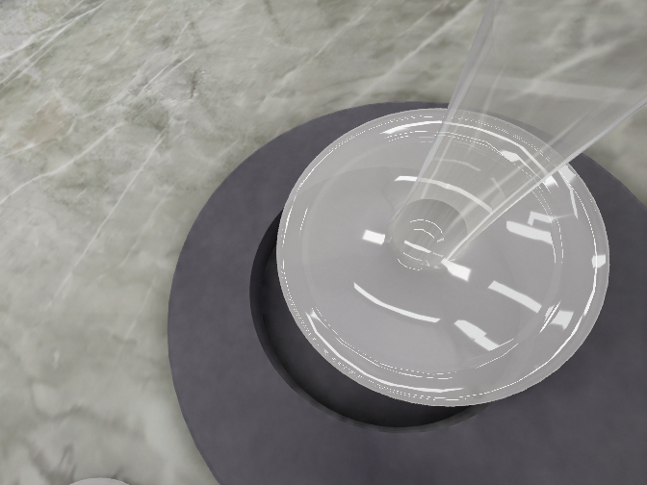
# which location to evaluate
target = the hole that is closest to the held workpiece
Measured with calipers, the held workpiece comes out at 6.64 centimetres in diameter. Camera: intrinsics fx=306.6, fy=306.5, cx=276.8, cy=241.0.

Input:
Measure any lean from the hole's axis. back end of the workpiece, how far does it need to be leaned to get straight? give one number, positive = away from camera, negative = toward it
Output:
+14°

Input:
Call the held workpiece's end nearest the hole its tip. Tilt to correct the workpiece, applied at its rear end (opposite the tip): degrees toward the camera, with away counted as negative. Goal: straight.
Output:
-14°
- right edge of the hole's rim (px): (539, 307)
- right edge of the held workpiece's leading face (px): (602, 274)
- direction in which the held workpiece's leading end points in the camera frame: [0.31, 0.17, 0.94]
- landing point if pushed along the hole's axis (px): (413, 258)
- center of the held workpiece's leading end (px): (416, 246)

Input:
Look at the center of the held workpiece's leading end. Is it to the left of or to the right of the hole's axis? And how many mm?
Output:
right, 8.2 mm

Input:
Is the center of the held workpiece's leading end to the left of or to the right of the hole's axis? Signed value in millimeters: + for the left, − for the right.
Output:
-8.2
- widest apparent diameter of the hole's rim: 292 px
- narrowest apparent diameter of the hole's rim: 263 px
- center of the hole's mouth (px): (375, 276)

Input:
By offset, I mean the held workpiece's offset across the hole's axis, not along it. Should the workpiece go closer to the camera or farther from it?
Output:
Closer

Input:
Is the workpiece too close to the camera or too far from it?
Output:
Too far
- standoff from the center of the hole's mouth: 7.9 mm
